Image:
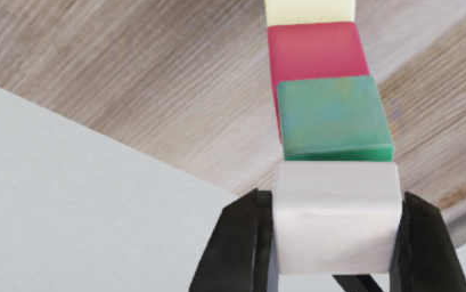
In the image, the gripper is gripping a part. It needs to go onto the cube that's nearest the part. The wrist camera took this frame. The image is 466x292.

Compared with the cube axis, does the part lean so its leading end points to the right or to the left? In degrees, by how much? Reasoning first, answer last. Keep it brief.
Leading end at (334, 195)
10 mm back along its center line: (335, 228)
If it were straight, that would be at (339, 227)
The difference has a component of 4.5 px to the left
At about 4.03 px/mm, that's 4.5 / 4.03 = 1.1 mm
Its tail end leans asin(1.1 / 10) = 6° that way, so its leading end points to the right
So: Right, 6°
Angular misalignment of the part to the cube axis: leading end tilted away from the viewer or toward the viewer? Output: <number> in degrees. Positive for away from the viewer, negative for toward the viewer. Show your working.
Leading end at (334, 195)
10 mm back along its center line: (335, 228)
If it were straight, that would be at (339, 227)
The difference has a component of 0.2 px toward the viewer
At about 2.19 px/mm, that's 0.2 / 2.19 = 0.1 mm
Its tail end leans asin(0.1 / 10) = 1° that way, so its leading end points away from the viewer
So: 1
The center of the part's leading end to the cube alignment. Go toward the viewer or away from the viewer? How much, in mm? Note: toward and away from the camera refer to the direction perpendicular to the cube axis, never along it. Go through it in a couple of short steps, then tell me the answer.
Leading end at (334, 195), cube at (340, 185)
Gap along the axis ≈ 7.8 mm
Pushed straight on, it lands at (331, 172)
Its miss has a component of 14.3 px toward the viewer
Scale that way ≈ 2.23 px/mm
Offset = 14.3 / 2.23 = 6.4 mm
So: Away, 6.4 mm
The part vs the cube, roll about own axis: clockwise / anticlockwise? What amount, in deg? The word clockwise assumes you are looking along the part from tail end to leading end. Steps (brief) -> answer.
Across its leading end, its midline runs from (278, 195) to (390, 195)
Matched to the cube, that would run from (278, 196) to (390, 195)
So it's rolled about 1° clockwise
So: Clockwise, 1°
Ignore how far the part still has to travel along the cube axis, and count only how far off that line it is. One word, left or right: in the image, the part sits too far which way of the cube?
left
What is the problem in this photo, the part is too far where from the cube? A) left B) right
A
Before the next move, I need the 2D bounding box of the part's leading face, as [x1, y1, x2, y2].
[275, 157, 397, 228]
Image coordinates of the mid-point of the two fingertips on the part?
(335, 213)
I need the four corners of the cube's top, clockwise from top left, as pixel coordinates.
(283, 155), (396, 145), (387, 210), (289, 221)
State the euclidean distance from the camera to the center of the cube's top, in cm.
14.9 cm
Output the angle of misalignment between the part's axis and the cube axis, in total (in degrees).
6°
